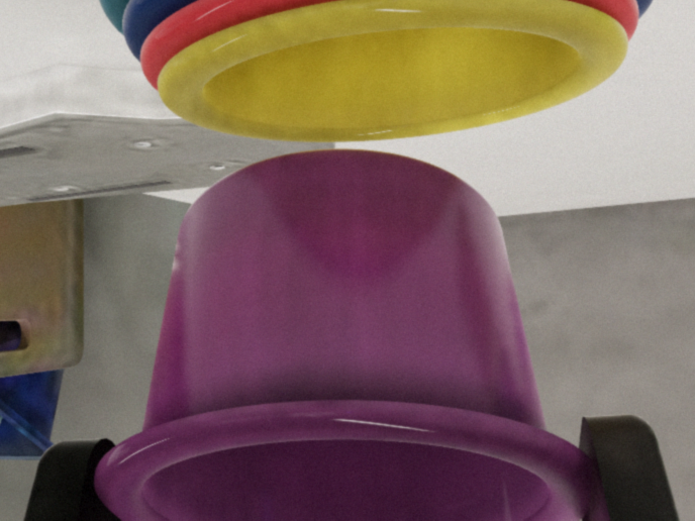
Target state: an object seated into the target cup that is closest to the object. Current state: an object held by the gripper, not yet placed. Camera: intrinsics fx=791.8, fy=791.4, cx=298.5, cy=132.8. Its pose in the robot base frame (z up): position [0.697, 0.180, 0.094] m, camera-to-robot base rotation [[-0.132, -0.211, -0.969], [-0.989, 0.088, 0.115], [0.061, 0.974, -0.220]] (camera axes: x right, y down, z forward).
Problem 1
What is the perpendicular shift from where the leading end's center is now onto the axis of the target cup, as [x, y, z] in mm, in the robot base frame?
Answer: [9.3, -9.3, 0.0]
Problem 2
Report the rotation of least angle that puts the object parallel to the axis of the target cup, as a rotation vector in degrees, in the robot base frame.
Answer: [1, -28, 0]
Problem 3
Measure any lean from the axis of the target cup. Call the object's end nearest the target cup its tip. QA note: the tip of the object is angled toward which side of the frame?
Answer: Right
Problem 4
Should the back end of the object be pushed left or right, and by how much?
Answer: Right, 2°
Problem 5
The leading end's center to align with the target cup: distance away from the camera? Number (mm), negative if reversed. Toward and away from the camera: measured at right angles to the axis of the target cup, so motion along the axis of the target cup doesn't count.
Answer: -9.7
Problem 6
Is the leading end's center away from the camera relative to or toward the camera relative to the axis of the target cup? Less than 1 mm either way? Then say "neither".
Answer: Away
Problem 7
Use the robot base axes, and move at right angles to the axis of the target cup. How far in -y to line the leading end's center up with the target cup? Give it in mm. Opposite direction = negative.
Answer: 9.3
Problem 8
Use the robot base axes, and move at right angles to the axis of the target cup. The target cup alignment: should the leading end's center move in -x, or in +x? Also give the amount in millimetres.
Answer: +x, 9.3 mm
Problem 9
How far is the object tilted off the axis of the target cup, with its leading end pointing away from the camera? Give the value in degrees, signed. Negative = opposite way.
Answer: 28
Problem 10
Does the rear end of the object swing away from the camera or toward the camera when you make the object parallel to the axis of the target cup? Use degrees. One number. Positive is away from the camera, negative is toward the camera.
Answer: 28
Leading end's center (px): x=338, y=237
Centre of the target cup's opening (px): x=387, y=97
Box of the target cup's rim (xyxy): [198, 31, 585, 138]
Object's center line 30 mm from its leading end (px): x=342, y=436
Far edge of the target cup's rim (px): x=385, y=136
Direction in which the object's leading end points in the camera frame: [0.02, -0.76, 0.65]
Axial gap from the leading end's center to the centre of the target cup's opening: 18.8 mm
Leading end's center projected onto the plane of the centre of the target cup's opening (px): x=330, y=117
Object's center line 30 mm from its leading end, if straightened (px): x=353, y=446
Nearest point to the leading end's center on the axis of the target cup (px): x=399, y=227
